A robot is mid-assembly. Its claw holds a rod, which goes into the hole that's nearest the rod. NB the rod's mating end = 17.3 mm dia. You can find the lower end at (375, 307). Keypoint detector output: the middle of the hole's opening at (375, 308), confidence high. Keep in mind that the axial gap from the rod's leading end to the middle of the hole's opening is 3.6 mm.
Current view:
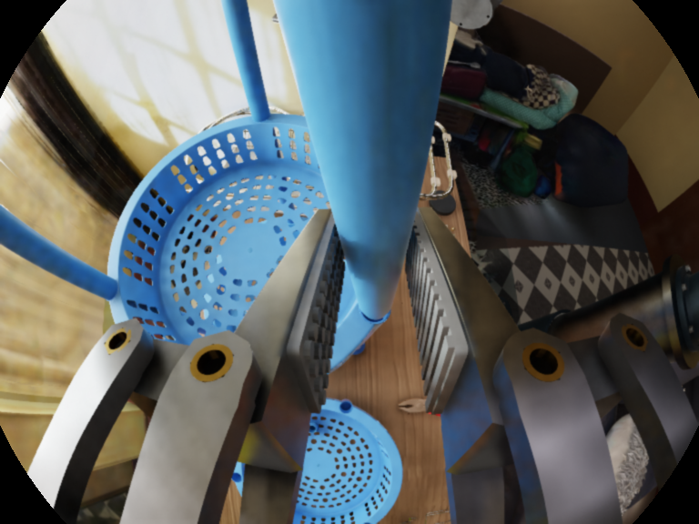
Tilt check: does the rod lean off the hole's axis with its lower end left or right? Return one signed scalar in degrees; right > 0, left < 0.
7
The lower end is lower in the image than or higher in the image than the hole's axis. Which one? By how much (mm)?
Lower, 0.4 mm
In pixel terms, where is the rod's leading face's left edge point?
(362, 307)
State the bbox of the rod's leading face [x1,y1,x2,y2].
[363, 295, 388, 319]
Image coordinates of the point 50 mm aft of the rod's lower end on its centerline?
(375, 286)
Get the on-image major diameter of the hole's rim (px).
28 px
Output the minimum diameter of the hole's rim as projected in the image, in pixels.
27 px
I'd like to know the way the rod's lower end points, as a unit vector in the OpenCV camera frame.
[0.09, 0.38, 0.92]
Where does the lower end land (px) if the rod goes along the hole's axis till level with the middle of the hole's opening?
(374, 308)
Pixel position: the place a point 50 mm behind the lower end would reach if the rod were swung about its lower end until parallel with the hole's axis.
(387, 286)
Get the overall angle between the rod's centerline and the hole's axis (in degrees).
7°
